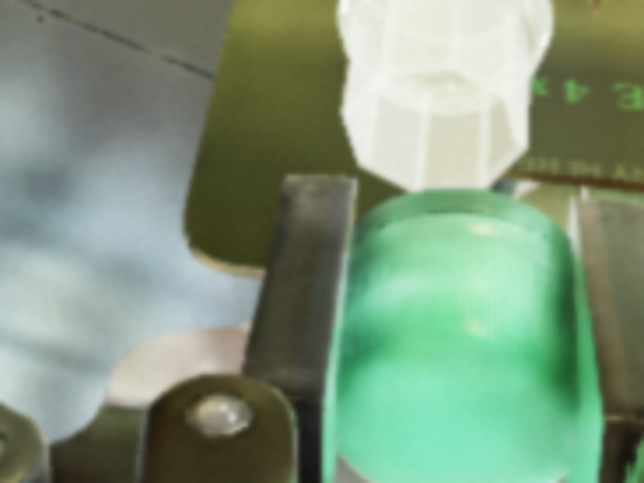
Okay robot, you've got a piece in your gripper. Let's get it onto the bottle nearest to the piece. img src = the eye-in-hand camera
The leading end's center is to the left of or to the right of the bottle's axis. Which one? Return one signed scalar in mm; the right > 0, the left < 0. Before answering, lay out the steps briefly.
Leading end at (459, 272), bottle at (435, 130)
Gap along the axis ≈ 16.0 mm
Pushed straight on, it lands at (465, 167)
Its miss has a component of 32.1 px to the right
Scale that way ≈ 8.93 px/mm
Offset = 32.1 / 8.93 = 3.6 mm
Answer: 3.6
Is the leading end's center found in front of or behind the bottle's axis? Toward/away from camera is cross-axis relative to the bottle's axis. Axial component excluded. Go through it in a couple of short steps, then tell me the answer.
Leading end at (459, 272), bottle at (435, 130)
Gap along the axis ≈ 16.0 mm
Pushed straight on, it lands at (465, 167)
Its miss has a component of 33.9 px away from the viewer
Scale that way ≈ 6.42 px/mm
Offset = 33.9 / 6.42 = 5.3 mm
Answer: Behind
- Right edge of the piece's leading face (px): (581, 282)
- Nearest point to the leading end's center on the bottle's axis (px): (427, 235)
